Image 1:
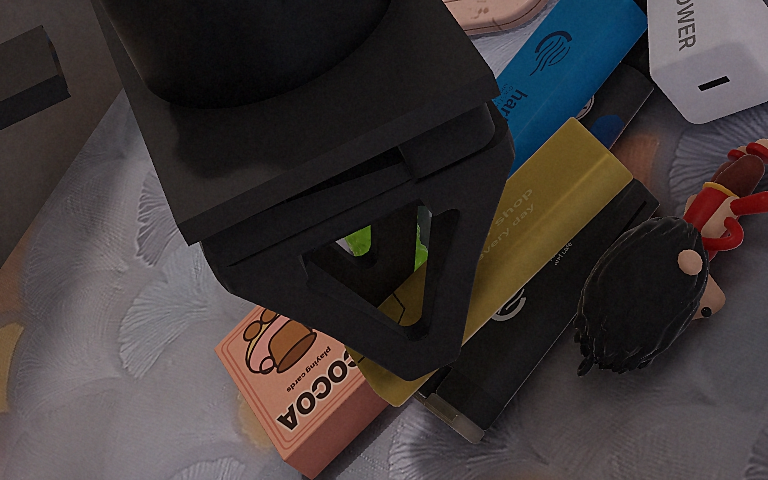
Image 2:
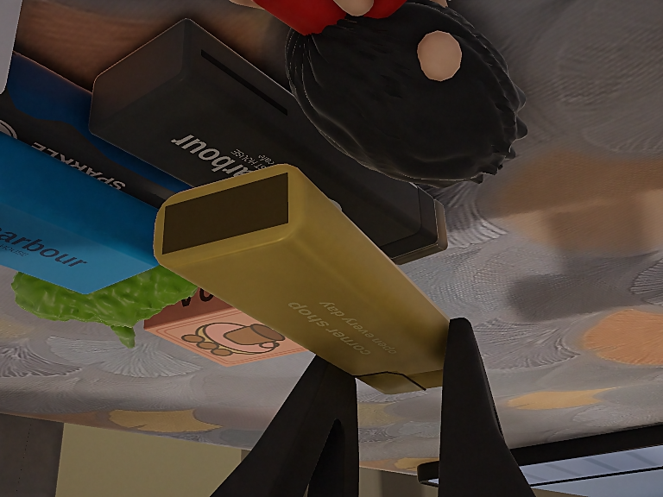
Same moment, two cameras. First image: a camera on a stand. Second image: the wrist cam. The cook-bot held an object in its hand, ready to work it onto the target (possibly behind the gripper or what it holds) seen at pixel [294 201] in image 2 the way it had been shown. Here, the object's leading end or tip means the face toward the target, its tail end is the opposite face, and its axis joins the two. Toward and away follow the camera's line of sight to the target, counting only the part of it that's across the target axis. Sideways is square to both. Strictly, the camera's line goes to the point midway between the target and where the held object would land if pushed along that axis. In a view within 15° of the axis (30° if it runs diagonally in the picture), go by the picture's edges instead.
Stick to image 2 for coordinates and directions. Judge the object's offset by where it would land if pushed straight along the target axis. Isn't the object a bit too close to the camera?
Yes
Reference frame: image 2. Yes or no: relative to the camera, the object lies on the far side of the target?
No
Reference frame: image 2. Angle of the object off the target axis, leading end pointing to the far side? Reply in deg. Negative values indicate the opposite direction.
-1
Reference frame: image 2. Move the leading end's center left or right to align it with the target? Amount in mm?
left, 9.2 mm
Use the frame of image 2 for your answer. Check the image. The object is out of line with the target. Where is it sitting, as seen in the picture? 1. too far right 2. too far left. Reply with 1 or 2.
1
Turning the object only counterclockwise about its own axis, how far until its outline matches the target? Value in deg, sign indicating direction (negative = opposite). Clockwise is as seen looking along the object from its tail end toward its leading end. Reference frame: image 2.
12
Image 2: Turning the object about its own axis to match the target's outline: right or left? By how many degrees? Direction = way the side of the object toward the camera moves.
left, 12°
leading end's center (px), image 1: x=498, y=273
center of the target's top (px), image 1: x=518, y=284
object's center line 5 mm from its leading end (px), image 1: x=487, y=263
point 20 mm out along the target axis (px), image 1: x=477, y=246
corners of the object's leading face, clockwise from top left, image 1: x=366, y=361, x=593, y=137, x=637, y=180, x=400, y=411
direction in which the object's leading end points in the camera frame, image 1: [0.59, 0.49, 0.65]
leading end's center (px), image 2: x=346, y=276
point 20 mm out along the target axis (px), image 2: x=296, y=297
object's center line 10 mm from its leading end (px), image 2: x=349, y=329
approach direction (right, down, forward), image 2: [-0.04, -0.90, 0.44]
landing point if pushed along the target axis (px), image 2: x=342, y=190
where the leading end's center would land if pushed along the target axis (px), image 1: x=535, y=307
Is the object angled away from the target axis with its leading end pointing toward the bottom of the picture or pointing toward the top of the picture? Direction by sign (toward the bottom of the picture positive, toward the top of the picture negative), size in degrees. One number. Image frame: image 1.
-1
